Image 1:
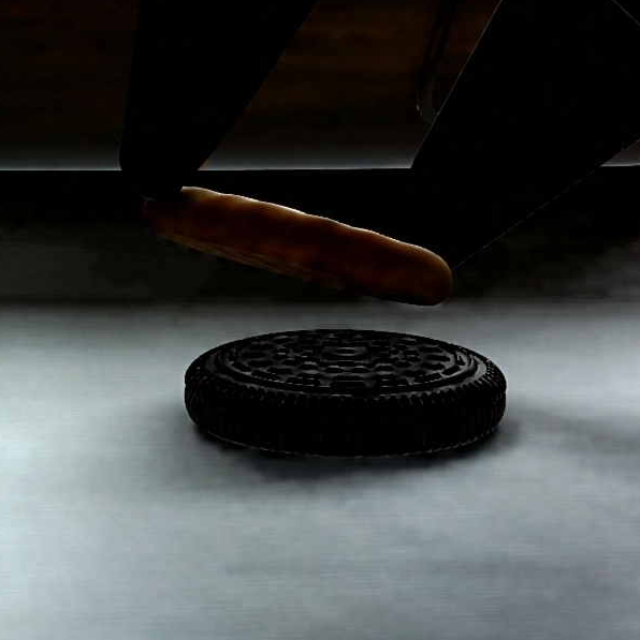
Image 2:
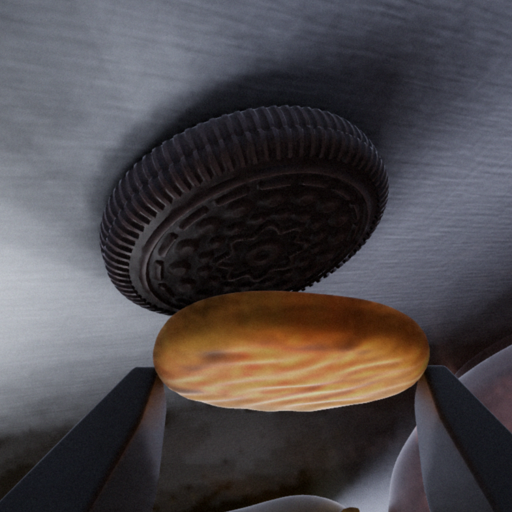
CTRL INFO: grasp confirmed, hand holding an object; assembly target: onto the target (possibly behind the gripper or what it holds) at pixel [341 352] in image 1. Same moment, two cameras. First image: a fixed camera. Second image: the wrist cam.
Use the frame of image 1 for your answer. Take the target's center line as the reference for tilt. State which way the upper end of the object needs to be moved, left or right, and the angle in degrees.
Left, 14 degrees

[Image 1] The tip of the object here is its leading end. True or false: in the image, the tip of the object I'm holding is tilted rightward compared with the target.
False

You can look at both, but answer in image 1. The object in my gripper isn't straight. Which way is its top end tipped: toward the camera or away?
Away from the camera.

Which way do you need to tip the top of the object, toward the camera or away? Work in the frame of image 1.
toward

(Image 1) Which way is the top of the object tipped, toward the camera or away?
away

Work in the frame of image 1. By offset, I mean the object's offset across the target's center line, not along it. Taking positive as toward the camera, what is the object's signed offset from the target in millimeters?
-10 mm

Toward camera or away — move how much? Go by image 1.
10 mm toward the camera.

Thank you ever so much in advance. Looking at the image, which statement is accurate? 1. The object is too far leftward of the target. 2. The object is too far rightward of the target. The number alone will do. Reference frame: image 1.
1
